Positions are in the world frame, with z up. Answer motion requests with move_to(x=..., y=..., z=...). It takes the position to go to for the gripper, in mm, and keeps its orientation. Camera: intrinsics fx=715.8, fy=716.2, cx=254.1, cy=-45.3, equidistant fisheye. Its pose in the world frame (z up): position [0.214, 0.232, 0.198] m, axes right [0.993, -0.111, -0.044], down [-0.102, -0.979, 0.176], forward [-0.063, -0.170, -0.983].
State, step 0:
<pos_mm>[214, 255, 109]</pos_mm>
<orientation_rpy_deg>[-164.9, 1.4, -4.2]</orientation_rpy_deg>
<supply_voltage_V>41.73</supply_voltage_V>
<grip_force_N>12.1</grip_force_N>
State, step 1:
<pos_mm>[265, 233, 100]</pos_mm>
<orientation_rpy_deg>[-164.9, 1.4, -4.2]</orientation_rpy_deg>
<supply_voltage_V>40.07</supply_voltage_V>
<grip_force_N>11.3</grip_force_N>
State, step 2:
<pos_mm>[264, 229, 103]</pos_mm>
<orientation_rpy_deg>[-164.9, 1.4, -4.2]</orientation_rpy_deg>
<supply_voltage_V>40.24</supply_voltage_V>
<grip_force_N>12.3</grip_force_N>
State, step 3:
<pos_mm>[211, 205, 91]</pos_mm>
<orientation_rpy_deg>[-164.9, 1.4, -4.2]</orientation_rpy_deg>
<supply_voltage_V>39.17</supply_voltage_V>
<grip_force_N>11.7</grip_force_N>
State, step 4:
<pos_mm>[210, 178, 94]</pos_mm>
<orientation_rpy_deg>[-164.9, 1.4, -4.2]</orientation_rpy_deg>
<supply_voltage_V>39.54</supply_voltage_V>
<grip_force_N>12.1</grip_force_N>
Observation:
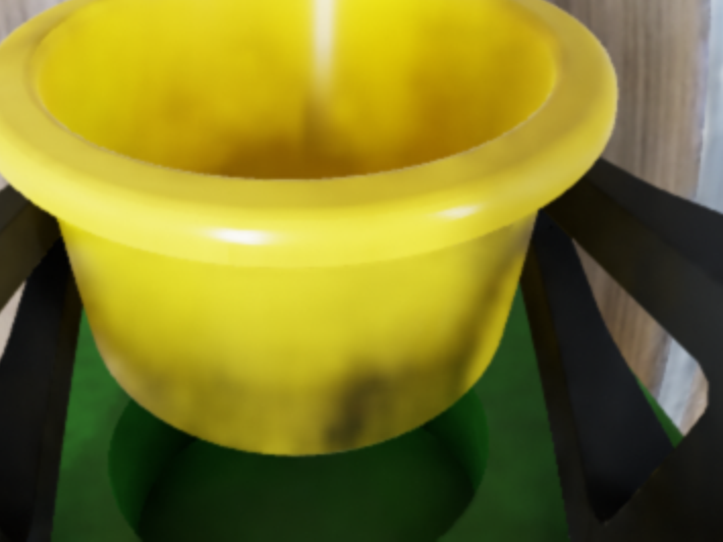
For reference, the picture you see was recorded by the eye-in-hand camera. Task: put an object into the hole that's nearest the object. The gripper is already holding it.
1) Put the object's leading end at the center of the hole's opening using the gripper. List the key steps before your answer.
Now at [210, 178, 94]
Move by [-3, -35, -1]
x: 210 - 3 = 207
y: 178 - 35 = 143
z: 94 - 1 = 93
=> move_to(x=207, y=143, z=93)
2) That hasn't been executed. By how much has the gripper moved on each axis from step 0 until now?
[-4, -77, -15]
